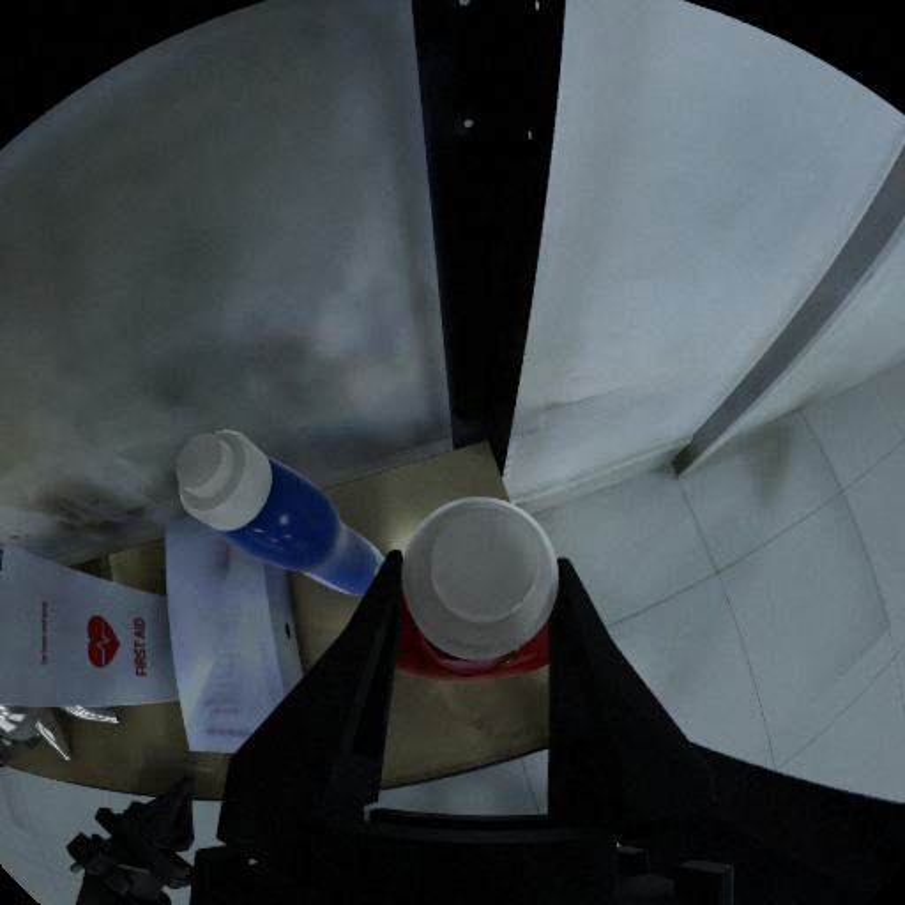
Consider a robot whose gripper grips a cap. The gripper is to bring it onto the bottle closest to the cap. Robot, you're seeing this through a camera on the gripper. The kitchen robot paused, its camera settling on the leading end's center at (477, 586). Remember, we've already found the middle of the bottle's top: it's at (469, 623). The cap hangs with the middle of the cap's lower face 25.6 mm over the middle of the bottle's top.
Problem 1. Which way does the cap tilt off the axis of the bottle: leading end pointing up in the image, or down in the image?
down
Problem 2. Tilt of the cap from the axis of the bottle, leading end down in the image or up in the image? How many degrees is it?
down, 4 degrees
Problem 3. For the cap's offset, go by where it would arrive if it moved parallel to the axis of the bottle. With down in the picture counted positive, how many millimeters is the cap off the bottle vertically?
-11 mm
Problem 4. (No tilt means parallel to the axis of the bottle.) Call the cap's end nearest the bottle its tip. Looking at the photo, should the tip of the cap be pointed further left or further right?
It should be pointed further right.
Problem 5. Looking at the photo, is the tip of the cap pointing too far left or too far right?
It's pointing too far left.
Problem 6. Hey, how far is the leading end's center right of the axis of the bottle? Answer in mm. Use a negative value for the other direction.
+3
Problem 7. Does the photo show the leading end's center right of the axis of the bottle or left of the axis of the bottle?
right
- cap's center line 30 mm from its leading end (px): (483, 563)
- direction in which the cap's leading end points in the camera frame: [0.01, 0.49, 0.87]
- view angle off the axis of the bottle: 2 degrees
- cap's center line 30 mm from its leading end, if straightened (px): (479, 572)
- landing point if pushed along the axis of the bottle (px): (476, 593)
